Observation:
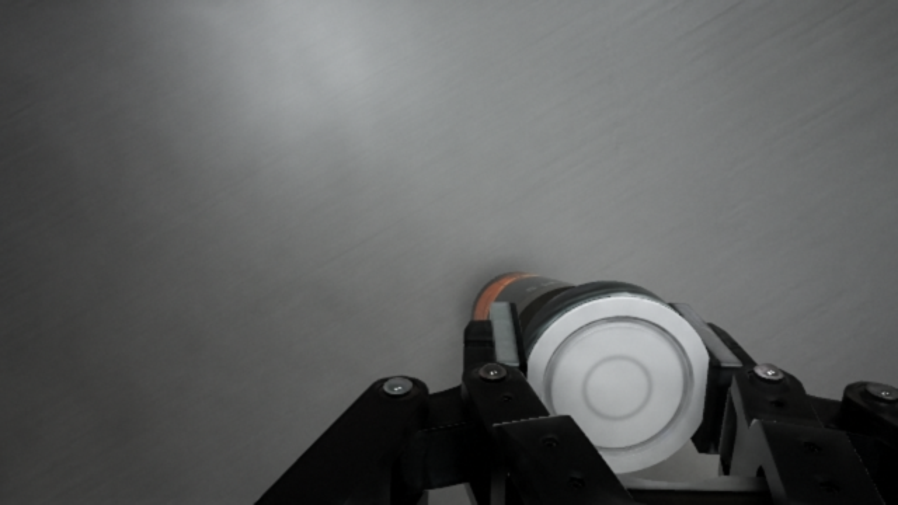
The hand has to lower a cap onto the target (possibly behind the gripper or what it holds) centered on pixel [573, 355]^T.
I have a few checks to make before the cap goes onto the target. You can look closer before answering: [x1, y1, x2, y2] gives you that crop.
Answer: [450, 160, 770, 480]
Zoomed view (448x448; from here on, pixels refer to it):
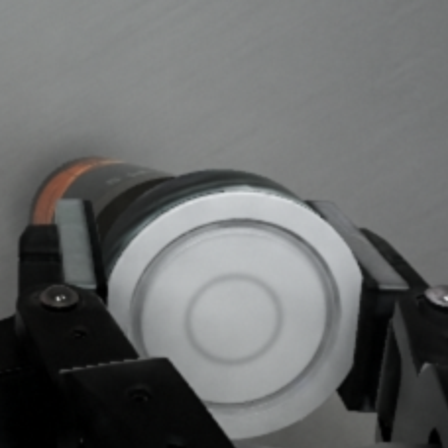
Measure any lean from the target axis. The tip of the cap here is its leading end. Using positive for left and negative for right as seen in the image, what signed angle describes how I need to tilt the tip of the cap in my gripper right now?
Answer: 5°
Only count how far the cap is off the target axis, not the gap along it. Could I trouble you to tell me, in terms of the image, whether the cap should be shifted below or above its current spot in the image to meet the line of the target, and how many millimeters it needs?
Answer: Below, 4.7 mm
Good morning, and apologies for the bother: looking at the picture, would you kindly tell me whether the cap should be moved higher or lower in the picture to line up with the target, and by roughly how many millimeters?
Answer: Lower, by 4.7 mm
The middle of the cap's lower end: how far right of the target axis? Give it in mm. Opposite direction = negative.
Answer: -3.7
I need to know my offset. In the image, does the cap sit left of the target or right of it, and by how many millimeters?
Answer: Left of it, 3.7 mm
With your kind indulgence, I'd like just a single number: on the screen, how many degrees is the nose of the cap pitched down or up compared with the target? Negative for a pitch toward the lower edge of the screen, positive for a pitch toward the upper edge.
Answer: +11°
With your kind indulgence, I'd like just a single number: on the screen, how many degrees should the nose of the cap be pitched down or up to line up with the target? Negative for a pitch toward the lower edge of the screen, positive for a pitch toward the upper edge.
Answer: -11°
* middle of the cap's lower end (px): (213, 287)
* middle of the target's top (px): (173, 273)
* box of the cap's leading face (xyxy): [92, 170, 336, 397]
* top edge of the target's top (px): (173, 176)
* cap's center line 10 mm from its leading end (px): (229, 312)
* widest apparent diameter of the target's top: 194 px
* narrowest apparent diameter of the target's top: 186 px
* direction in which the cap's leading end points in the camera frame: [0.00, -0.22, 0.98]
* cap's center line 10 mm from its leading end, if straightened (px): (234, 300)
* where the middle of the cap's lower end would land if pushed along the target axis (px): (155, 251)
